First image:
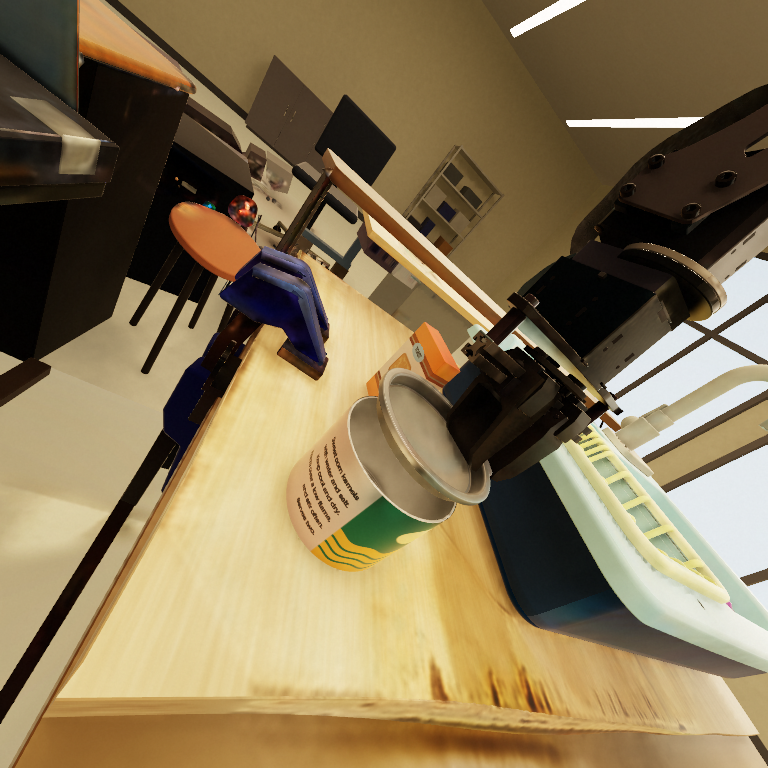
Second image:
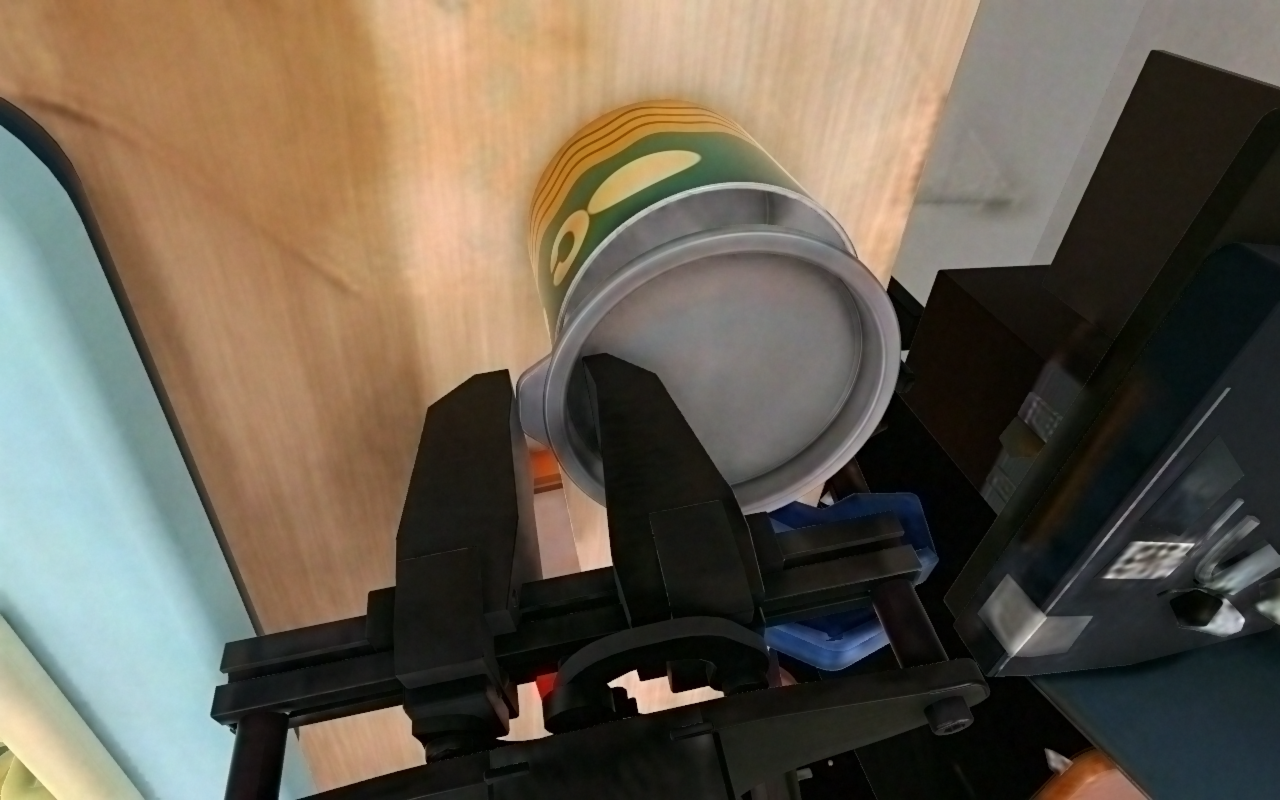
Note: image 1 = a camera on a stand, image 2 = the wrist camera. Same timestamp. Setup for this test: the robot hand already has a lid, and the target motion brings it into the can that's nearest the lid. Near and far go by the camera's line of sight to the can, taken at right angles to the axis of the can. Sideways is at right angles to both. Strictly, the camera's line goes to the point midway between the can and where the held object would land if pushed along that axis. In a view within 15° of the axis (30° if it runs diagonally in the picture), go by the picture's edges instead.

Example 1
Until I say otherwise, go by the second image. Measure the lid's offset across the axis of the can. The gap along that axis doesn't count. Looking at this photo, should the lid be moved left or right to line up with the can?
It should be moved right.
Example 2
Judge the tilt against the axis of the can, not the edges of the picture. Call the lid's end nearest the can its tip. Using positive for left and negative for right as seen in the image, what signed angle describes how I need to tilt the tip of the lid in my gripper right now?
2°
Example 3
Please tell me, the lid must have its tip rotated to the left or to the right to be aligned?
To the left.
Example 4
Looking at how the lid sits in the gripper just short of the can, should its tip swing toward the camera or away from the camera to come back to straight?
Its tip should swing 3° toward the camera.
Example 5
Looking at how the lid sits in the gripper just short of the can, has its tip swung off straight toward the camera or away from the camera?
Its tip has swung 3° away from the camera.
